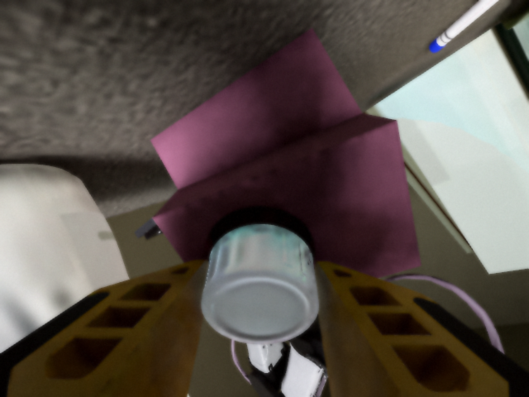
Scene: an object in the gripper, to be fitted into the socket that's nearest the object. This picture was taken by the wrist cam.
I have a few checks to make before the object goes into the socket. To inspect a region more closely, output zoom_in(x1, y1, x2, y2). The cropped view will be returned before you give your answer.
zoom_in(120, 150, 360, 390)
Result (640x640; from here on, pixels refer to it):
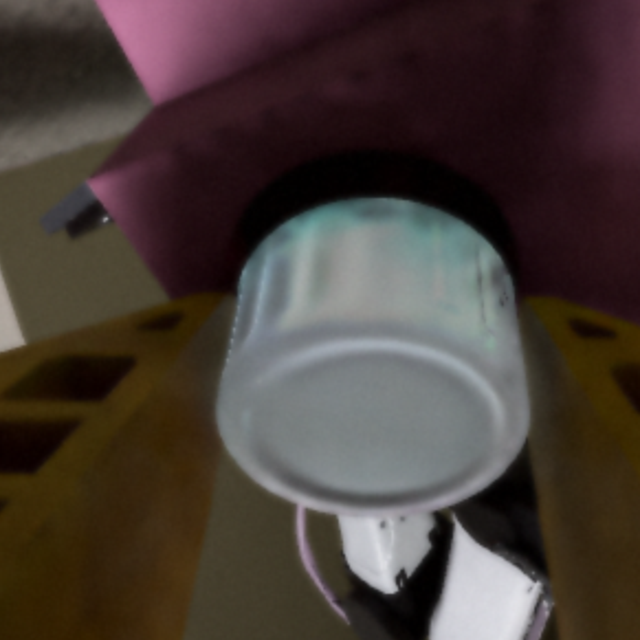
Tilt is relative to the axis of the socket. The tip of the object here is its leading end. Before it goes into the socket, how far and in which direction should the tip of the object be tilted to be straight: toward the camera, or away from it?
4° away from the camera
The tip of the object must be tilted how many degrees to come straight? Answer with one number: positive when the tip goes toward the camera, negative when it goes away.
-4°
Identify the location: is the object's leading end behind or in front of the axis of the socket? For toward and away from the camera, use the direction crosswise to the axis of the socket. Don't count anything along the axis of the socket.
Behind
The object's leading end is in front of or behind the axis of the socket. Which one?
Behind
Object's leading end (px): [376, 308]
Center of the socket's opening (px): [373, 280]
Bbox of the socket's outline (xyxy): [225, 150, 520, 387]
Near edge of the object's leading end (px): [379, 195]
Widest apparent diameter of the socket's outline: 294 px
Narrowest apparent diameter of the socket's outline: 236 px
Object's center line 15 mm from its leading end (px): [374, 384]
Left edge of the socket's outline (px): [226, 276]
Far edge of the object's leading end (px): [373, 398]
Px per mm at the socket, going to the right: 5.9
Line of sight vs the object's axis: 45°
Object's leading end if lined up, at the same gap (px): [372, 292]
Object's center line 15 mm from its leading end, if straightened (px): [374, 379]
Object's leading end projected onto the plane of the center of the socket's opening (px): [376, 296]
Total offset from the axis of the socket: 3.4 mm
